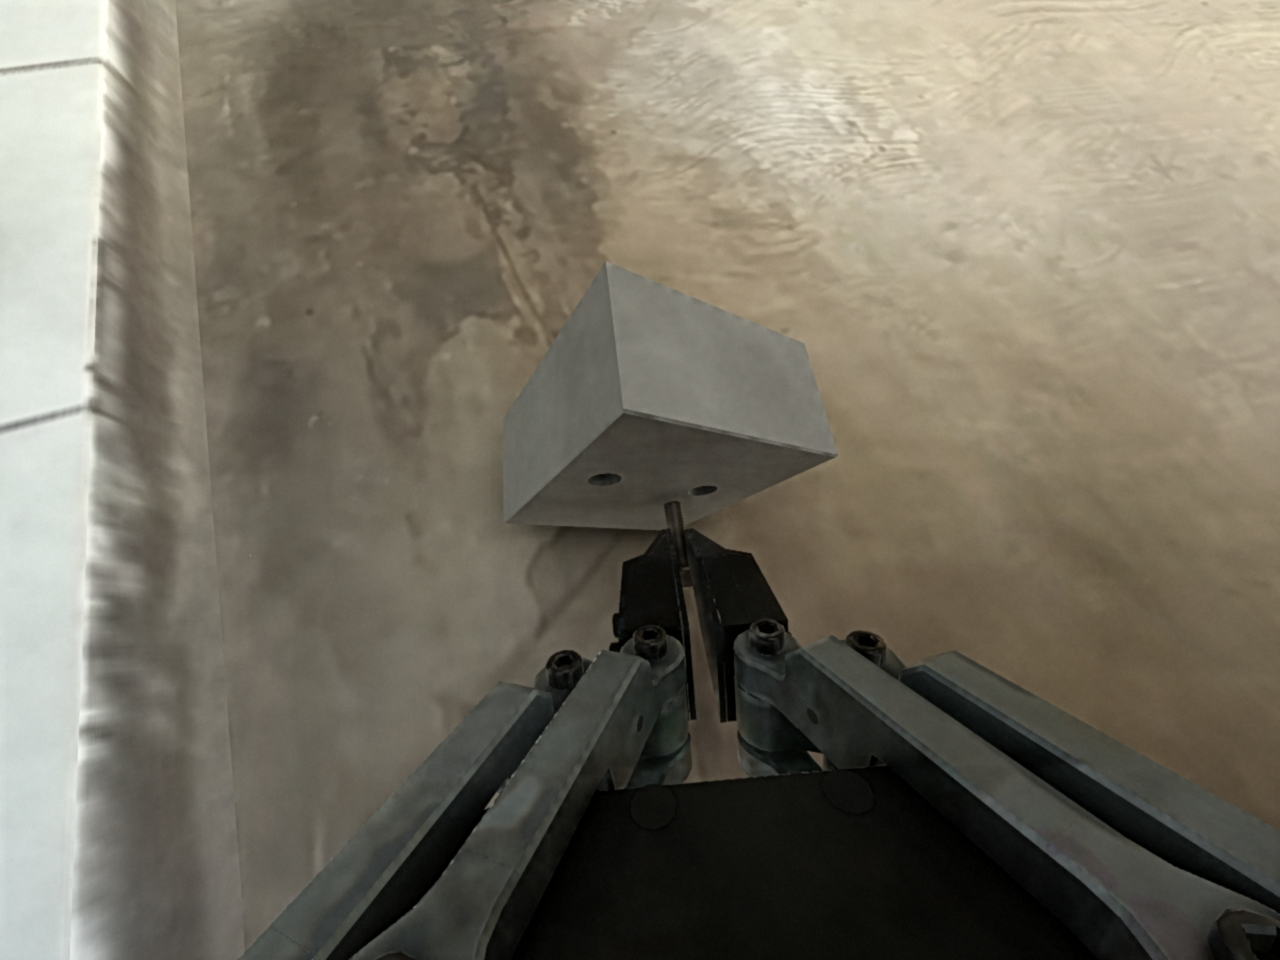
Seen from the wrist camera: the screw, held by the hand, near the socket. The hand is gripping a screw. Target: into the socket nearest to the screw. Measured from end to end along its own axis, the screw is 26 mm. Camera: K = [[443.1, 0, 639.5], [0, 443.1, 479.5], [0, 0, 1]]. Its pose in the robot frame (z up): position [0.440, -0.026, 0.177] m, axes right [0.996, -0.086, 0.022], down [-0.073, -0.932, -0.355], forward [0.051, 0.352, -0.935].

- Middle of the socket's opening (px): (702, 490)
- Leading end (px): (672, 503)
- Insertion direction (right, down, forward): [-0.12, -0.93, 0.35]
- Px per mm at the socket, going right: 3.2
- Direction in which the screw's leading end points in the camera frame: [-0.12, -0.93, 0.34]
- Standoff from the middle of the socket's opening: 1.9 mm
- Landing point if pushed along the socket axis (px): (671, 497)

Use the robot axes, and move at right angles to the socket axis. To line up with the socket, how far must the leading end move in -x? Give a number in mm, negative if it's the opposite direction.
-9.6

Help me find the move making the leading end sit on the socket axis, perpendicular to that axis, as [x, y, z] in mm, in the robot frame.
[9.6, 0.3, 3.5]

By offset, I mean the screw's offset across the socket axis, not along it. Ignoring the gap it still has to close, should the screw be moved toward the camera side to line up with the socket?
Yes

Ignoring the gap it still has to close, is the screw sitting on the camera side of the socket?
No

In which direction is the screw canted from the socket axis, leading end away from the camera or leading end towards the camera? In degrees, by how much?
1° towards

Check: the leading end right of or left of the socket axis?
Left

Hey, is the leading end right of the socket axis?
No

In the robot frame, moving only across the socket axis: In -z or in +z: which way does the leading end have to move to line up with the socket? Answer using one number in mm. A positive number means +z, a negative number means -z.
3.5
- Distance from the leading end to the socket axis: 10.2 mm
